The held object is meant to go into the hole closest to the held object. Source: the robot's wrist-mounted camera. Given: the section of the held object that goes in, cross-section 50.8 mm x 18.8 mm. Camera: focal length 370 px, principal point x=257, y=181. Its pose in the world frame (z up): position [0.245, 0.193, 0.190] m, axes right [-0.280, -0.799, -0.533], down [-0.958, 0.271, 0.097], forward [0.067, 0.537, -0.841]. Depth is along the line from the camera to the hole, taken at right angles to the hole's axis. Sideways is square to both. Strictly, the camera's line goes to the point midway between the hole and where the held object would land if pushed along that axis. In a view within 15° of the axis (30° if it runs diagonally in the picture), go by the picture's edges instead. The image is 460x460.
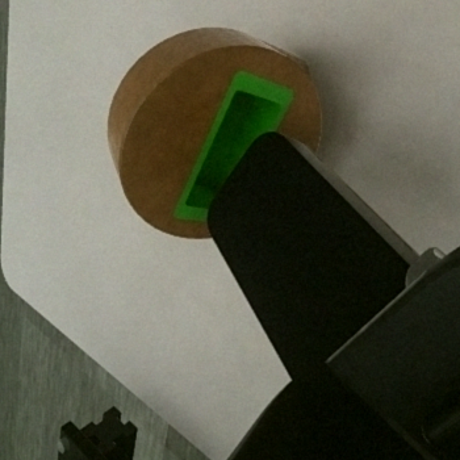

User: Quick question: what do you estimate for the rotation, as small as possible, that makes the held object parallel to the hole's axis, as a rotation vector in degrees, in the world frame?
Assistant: [-1, 4, 4]
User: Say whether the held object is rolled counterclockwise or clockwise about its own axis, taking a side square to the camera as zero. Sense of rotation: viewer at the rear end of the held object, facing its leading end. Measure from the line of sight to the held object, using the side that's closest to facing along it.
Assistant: counterclockwise
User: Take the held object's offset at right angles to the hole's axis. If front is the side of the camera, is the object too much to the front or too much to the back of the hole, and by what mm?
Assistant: Too much to the back, 5 mm.
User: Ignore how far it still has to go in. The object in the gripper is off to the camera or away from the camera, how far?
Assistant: Away from the camera, 5 mm.
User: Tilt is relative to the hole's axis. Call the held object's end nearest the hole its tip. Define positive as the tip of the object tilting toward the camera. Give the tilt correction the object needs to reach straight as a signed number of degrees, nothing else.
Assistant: -5.9
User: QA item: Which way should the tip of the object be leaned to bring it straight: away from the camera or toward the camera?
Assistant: The tip should be leaned 5.9° away from the camera.
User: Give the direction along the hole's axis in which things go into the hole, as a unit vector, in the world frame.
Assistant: [0.69, 0.59, -0.41]
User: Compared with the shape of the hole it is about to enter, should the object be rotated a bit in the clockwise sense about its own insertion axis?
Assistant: No
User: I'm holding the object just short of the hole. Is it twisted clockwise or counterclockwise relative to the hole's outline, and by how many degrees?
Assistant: Clockwise, 7.8 degrees.
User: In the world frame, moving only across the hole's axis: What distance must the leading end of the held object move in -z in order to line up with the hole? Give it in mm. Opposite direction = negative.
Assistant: -4
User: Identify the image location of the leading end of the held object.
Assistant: x=246, y=174
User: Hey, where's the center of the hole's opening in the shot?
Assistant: x=232, y=156
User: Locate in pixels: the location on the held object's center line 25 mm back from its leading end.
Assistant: x=276, y=214
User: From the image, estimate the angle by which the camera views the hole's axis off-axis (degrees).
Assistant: 39.2
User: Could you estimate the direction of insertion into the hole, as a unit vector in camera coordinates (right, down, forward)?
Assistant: [-0.45, -0.54, 0.71]
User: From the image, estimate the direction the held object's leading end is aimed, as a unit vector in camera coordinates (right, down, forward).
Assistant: [-0.47, -0.61, 0.64]
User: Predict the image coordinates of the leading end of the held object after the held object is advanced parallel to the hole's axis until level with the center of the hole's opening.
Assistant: x=237, y=164
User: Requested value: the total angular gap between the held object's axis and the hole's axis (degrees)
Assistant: 6.1
